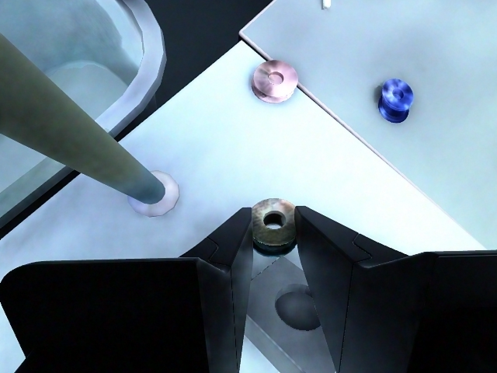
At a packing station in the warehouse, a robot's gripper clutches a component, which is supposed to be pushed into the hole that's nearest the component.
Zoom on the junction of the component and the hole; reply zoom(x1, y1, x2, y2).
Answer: zoom(170, 153, 390, 373)
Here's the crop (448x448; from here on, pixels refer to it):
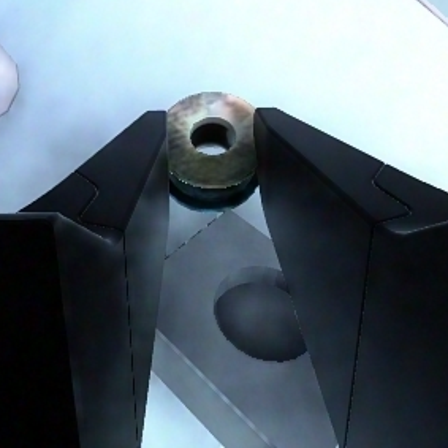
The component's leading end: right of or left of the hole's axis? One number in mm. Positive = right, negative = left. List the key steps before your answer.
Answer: Leading end at [209, 165], hole at [266, 310]
Gap along the axis ≈ 33.2 mm
Pushed straight in, it lands at [198, 263]
Its miss has a component of 75.2 px left
Scale that way ≈ 4.25 px/mm
Offset = 75.2 / 4.25 = 17.7 mm
Final answer: -17.7
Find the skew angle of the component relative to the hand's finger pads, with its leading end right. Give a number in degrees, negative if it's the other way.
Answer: 3
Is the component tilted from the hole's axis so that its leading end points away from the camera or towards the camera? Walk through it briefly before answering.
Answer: If it were straight, the component would be seen about 47° from end-on
It's seen about 30° from end-on
Its back end leans 47 - 30 = 17° towards the camera, so its leading end points away from the camera
Final answer: Away
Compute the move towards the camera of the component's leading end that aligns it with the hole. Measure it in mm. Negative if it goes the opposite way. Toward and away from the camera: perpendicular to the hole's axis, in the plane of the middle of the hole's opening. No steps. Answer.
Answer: 8.0
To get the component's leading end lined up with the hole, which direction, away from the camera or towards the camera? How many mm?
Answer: 8.0 mm towards
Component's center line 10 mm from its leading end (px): [208, 140]
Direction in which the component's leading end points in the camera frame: [0.09, 0.64, 0.77]
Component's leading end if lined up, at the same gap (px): [290, 210]
